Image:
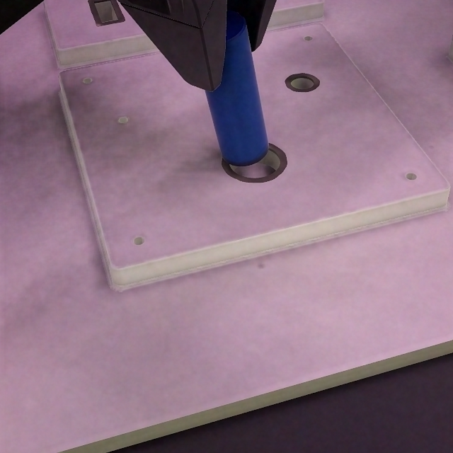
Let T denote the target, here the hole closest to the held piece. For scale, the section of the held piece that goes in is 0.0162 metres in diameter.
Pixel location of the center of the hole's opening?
(254, 161)
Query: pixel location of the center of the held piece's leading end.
(245, 149)
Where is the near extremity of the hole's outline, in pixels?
(254, 178)
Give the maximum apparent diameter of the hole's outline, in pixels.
51
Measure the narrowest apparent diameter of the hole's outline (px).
33
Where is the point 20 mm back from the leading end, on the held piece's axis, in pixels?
(234, 105)
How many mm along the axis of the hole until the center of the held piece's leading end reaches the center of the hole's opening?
3.1 mm
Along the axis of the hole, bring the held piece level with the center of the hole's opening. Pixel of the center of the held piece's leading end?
(245, 157)
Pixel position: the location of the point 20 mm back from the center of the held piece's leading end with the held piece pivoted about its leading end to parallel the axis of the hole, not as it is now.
(244, 100)
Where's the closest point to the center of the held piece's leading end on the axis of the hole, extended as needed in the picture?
(254, 153)
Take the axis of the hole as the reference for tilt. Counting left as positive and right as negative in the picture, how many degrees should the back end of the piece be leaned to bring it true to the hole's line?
-9°
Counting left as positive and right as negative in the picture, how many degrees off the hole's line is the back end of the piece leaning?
9°
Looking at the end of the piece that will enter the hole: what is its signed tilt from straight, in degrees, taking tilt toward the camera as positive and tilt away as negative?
-6°
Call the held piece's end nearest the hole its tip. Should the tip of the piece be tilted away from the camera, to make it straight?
No
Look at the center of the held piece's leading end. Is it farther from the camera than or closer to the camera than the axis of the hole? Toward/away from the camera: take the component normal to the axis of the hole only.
Farther
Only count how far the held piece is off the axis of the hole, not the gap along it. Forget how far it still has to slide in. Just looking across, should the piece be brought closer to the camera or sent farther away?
closer
